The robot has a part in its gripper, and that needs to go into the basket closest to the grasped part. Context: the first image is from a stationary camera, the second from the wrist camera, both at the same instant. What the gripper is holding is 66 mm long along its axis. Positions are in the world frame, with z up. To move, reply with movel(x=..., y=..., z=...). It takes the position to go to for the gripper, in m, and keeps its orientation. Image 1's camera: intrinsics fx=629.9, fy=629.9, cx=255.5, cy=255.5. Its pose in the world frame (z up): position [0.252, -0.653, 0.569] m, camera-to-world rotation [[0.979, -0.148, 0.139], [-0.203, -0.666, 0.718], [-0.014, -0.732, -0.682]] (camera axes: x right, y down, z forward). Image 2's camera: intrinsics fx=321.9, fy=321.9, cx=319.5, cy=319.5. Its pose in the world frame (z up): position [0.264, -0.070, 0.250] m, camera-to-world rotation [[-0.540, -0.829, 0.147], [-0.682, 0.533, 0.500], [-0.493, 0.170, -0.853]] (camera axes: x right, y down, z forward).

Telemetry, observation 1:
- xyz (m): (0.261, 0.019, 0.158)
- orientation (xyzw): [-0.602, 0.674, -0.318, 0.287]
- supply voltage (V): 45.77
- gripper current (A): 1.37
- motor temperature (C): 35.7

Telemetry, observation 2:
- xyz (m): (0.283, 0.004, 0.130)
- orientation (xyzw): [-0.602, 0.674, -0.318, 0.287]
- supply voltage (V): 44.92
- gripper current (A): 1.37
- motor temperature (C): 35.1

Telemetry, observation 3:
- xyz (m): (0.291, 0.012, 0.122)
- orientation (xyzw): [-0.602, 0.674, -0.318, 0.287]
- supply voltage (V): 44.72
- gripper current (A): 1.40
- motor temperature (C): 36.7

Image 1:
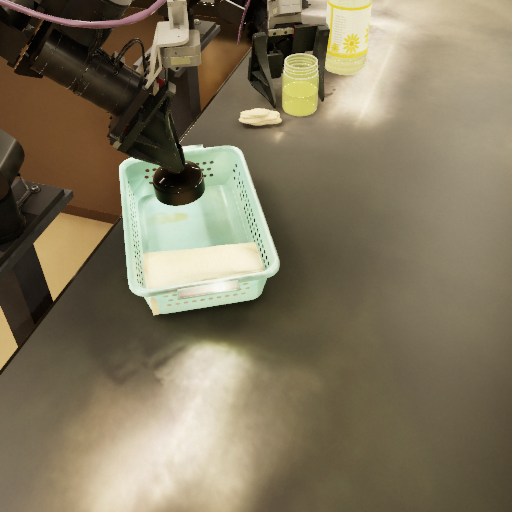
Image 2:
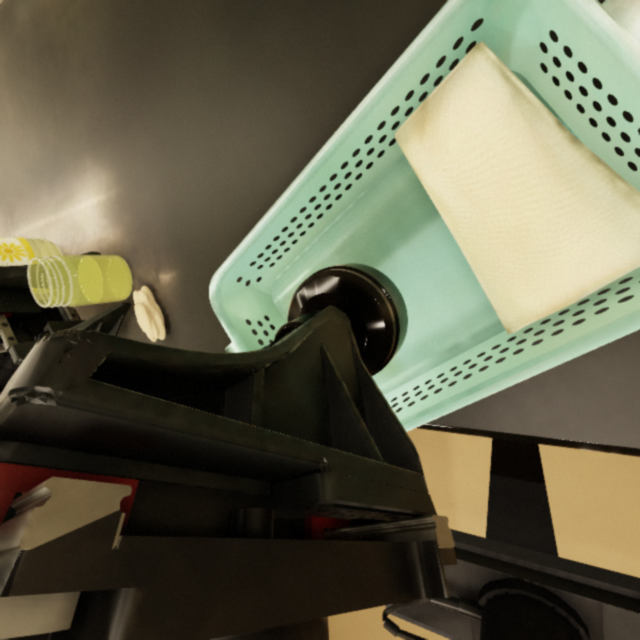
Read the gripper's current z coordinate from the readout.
0.122

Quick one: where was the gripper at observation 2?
(0.283, 0.004, 0.130)

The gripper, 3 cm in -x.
movel(x=0.261, y=0.012, z=0.122)
